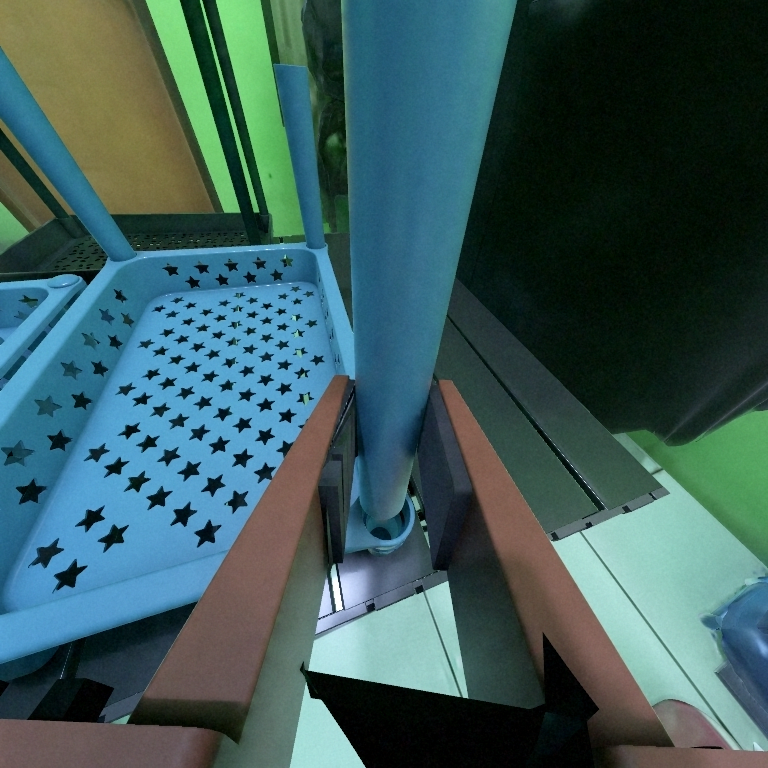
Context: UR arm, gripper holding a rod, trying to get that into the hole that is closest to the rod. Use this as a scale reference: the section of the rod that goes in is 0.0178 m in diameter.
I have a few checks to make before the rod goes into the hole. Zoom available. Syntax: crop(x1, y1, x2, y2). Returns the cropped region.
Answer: crop(280, 360, 520, 600)
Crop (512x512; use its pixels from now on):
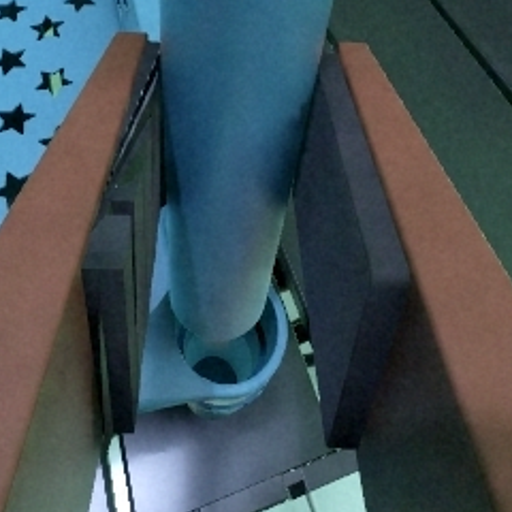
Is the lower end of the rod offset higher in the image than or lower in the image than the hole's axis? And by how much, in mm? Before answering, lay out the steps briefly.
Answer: Leading end at [217, 295], hole at [226, 324]
Gap along the axis ≈ 6.2 mm
Pushed straight in, it lands at [216, 304]
Its miss has a component of 19.8 px toward the top of the picture
Scale that way ≈ 5.63 px/mm
Offset = 19.8 / 5.63 = 3.5 mm
Answer: Higher, 3.5 mm
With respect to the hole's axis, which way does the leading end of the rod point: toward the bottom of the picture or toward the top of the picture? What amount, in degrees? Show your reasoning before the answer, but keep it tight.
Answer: Leading end at [217, 295]
50 mm back along its center line: [236, 89]
If it were straight, that would be at [238, 167]
The difference has a component of 83.0 px toward the top of the picture
At about 7.02 px/mm, that's 83.0 / 7.02 = 11.8 mm
Its tail end leans asin(11.8 / 50) = 14° that way, so its leading end points toward the bottom of the picture
Answer: Down, 14 degrees
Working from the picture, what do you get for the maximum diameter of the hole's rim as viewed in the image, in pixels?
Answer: 112 px
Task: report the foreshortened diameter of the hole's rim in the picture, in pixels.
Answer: 102 px
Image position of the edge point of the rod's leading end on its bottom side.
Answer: [217, 344]
